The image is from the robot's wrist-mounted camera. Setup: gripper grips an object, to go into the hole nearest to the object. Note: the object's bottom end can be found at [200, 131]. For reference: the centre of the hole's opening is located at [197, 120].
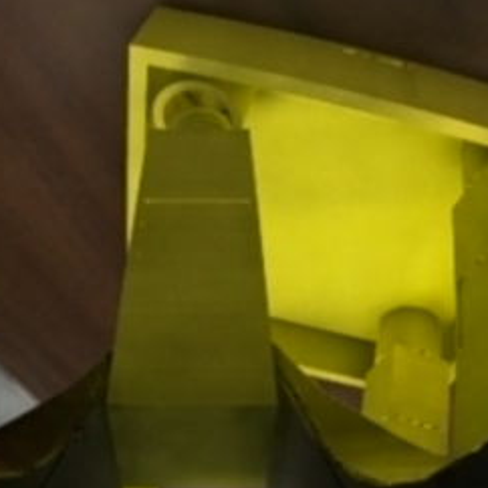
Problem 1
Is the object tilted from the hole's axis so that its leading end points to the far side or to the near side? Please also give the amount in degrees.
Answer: Far side, 12°
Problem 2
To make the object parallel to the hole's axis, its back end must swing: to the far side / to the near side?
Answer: Far side
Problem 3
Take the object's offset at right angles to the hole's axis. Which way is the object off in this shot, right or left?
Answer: It's off to the right.
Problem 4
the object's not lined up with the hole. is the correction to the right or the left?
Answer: to the left
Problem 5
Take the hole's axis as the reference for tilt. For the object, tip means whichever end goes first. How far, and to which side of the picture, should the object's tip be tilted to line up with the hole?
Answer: 10° to the right
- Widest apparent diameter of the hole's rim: 72 px
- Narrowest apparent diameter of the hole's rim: 56 px
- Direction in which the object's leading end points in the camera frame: [0.01, -0.63, 0.77]
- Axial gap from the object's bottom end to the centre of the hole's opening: 6 mm
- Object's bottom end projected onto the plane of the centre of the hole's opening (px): [204, 122]
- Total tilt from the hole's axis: 16°
